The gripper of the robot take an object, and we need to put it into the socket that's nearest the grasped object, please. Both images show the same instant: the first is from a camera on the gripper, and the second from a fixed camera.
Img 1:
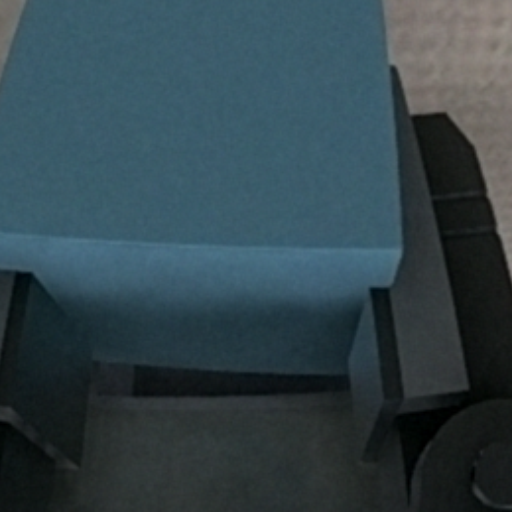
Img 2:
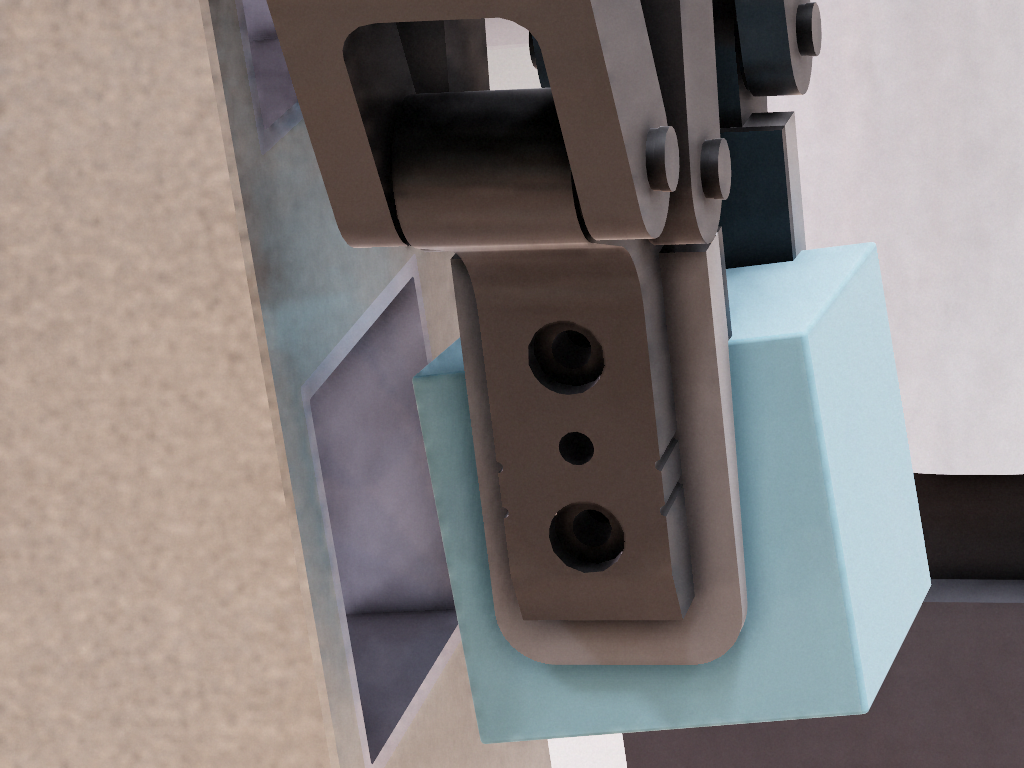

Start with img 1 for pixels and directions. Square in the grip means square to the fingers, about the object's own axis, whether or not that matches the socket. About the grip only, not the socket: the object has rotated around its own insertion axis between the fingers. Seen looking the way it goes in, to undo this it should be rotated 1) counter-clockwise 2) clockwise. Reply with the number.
1

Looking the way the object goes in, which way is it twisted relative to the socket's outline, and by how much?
Clockwise, 4.4°

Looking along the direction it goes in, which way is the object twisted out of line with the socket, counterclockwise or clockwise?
It's twisted 4.4° clockwise out of line.

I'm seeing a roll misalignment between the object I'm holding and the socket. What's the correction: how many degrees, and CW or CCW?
4.4° CCW

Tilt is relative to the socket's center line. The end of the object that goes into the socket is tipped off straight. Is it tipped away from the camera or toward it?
away

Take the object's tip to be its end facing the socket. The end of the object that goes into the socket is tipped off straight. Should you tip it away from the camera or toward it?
toward

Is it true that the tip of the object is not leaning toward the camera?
Yes
